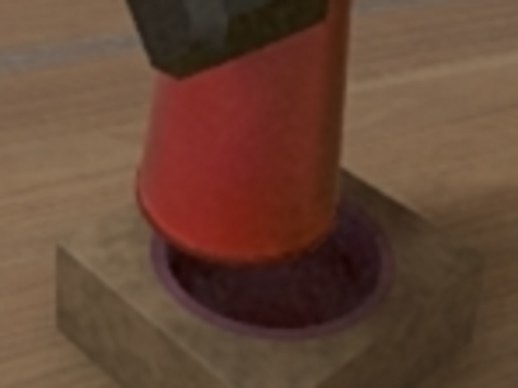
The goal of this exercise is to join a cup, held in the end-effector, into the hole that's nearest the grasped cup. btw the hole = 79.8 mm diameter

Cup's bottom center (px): [237, 192]
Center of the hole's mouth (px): [273, 250]
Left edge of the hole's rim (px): [165, 239]
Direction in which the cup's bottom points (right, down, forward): [-0.09, 0.88, 0.47]
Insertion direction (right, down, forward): [-0.06, 0.91, 0.41]
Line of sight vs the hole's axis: 50°
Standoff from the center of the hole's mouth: 24.0 mm
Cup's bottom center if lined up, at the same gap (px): [278, 197]
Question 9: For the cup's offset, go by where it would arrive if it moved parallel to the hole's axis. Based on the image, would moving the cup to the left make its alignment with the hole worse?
Yes
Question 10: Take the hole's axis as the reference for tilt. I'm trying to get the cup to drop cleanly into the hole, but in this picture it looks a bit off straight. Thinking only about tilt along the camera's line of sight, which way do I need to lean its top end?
Away from the camera
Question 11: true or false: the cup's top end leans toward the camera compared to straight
true
